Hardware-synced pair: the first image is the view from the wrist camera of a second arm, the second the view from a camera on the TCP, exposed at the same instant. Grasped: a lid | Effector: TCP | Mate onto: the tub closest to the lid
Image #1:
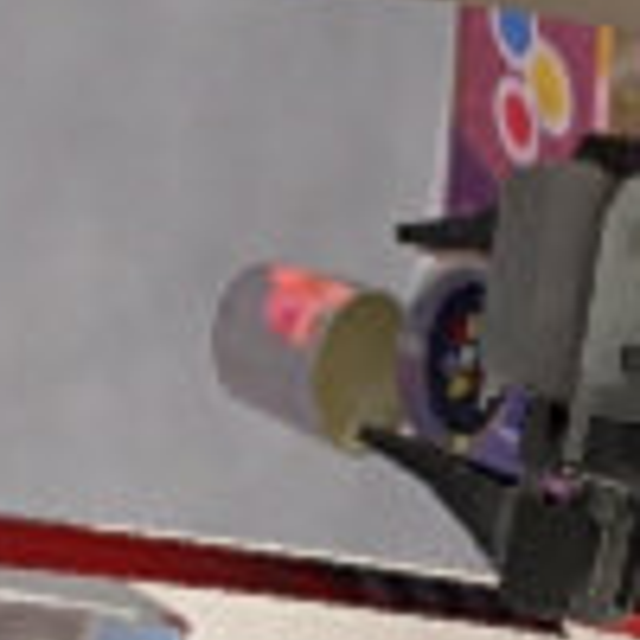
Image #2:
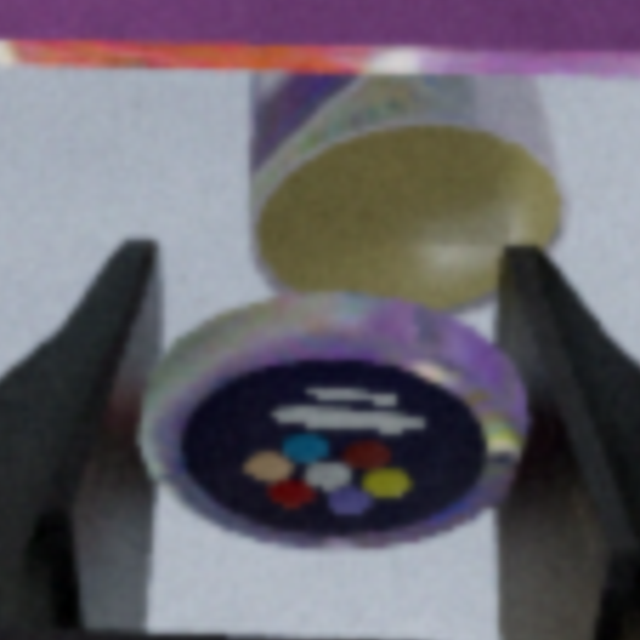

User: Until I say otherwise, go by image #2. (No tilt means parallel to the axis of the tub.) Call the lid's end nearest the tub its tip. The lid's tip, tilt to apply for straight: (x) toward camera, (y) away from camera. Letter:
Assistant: x
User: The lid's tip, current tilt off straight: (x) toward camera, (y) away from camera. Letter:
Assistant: y
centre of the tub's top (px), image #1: (368, 374)
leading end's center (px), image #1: (453, 356)
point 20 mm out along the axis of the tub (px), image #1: (419, 394)
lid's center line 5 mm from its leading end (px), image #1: (468, 359)
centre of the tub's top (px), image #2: (408, 235)
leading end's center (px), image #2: (333, 419)
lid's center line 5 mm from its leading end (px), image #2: (333, 453)
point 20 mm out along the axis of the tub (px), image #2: (422, 357)
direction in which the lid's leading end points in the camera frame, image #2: [0.05, -0.81, 0.58]
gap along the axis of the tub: 28.8 mm
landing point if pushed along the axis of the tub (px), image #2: (320, 239)
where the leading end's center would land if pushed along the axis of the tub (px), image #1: (378, 328)
